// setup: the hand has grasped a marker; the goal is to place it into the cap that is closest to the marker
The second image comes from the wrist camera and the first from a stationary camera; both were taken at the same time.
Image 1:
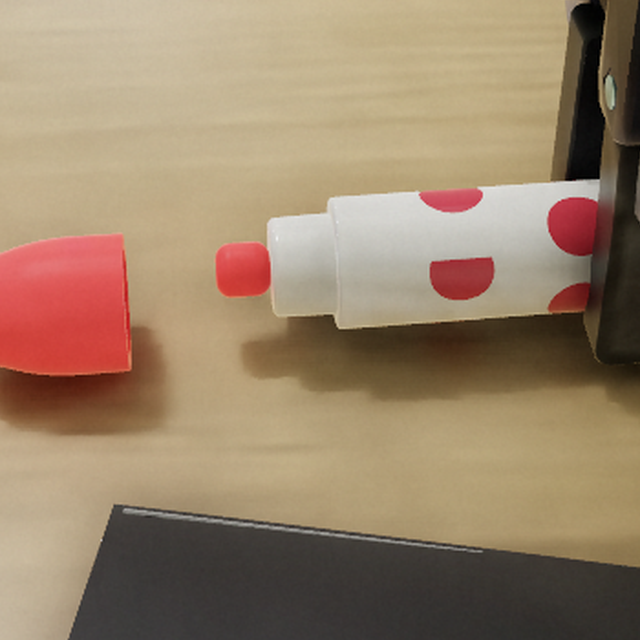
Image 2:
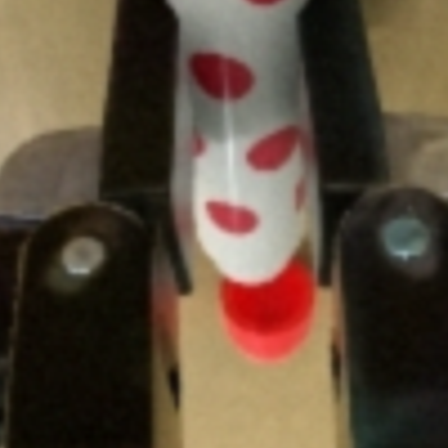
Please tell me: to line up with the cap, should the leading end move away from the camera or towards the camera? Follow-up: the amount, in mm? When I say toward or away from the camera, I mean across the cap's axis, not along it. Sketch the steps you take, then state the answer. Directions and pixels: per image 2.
Image 2: leading end at (253, 272), cap at (267, 293)
Image 1: leading end at (215, 271), cap at (126, 301)
Let g be the gap along the axis, d the offset away from image 2's camera, and s the offset to the right in image 2
s ≈ -2.4 mm
In image 2 it looks 3.7 mm out along the axis: 0.47 g + 0.88 d + 0.01 s = 3.7
In image 1 it looks 11.4 mm out along the axis: 1.0 g + 0.03 d - 0.03 s = 11.4
Solving: g = 11.4 mm, d = -1.8 mm
=> 1.8 mm away
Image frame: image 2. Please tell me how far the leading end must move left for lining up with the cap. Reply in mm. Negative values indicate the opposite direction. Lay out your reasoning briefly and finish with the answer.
Leading end at (253, 272), cap at (267, 293)
Gap along the axis ≈ 11.4 mm
Pushed straight in, it lands at (254, 302)
Its miss has a component of 13.3 px left
Scale that way ≈ 5.53 px/mm
Offset = 13.3 / 5.53 = 2.4 mm
=> -2.4
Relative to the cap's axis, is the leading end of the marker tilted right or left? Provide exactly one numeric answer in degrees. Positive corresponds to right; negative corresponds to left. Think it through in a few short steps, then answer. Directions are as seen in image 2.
Leading end at (253, 272)
50 mm back along its center line: (243, 86)
If it were straight, that would be at (242, 83)
The difference has a component of 1.1 px right
At about 7.73 px/mm, that's 1.1 / 7.73 = 0.1 mm
Its tail end leans asin(0.1 / 50) = 0° that way
=> 0
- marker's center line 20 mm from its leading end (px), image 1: (371, 260)
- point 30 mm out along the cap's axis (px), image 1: (362, 285)
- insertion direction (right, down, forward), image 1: [-0.99, 0.06, -0.10]
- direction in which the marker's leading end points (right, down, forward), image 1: [-0.99, 0.06, -0.09]
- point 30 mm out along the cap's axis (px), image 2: (264, 204)
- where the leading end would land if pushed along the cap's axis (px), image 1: (125, 277)
